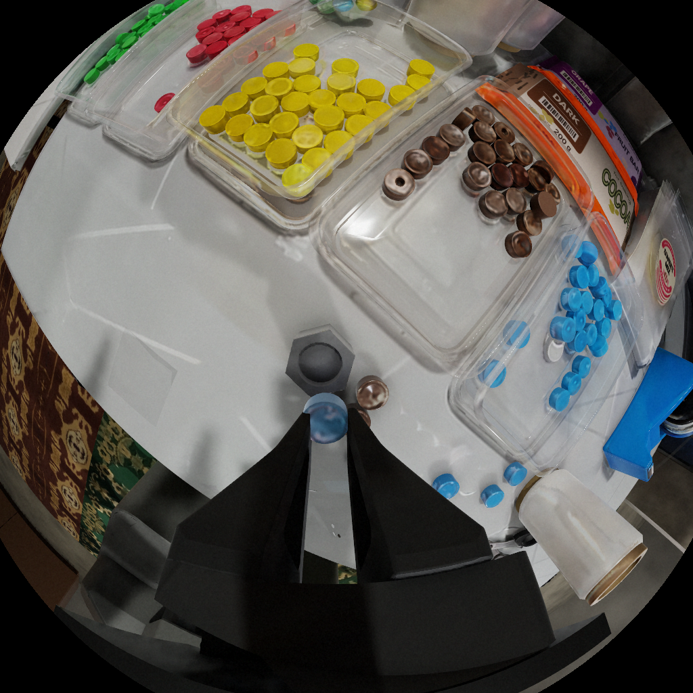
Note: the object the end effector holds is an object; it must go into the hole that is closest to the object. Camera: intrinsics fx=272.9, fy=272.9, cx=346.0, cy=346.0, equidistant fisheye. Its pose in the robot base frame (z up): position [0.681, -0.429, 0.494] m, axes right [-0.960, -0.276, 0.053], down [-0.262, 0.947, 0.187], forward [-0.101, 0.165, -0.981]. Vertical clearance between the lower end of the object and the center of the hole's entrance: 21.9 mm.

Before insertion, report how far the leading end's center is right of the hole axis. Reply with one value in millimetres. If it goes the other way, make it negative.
+4.9

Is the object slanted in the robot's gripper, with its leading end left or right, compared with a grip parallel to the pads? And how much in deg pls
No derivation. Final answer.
0°

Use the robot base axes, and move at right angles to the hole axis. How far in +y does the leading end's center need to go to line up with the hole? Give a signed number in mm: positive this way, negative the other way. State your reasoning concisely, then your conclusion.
Move right ≈ -4.9 mm, along [-0.99, -0.16, 0.00]
Move away from the camera ≈ -15.6 mm, along [-0.16, 0.99, 0.00]
y: -4.9 × -0.16 + -15.6 × 0.99 = -14.7 mm
=> -14.7

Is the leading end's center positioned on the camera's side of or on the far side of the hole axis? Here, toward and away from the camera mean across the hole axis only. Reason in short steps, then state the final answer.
Leading end at (325, 412), hole at (319, 364)
Gap along the axis ≈ 21.9 mm
Pushed straight in, it lands at (326, 394)
Its miss has a component of 29.0 px away from the camera
Scale that way ≈ 1.86 px/mm
Offset = 29.0 / 1.86 = 15.6 mm
=> Far side

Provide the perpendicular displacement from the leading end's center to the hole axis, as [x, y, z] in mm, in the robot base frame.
[7.4, -14.6, 0.0]

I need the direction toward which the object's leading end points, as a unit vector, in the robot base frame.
[0.00, 0.00, -1.00]

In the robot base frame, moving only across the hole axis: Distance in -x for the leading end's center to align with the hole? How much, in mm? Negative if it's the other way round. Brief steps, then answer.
Move right ≈ -4.9 mm, along [-0.99, -0.16, 0.00]
Move away from the camera ≈ -15.6 mm, along [-0.16, 0.99, 0.00]
x: -4.9 × -0.99 + -15.6 × -0.16 = 7.3 mm
=> -7.3

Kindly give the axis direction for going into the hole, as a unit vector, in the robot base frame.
[0.00, 0.00, -1.00]

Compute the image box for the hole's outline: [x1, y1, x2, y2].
[296, 342, 342, 386]

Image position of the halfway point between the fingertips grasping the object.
(329, 420)

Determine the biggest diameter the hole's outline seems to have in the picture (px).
46

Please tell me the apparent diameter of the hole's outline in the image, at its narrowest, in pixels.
44

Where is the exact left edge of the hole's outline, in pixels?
(296, 362)

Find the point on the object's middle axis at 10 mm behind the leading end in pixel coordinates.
(325, 422)

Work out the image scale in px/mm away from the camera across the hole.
1.9

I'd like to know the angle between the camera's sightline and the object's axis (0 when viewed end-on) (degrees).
25

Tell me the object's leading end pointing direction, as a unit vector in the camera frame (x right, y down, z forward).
[-0.05, -0.19, 0.98]
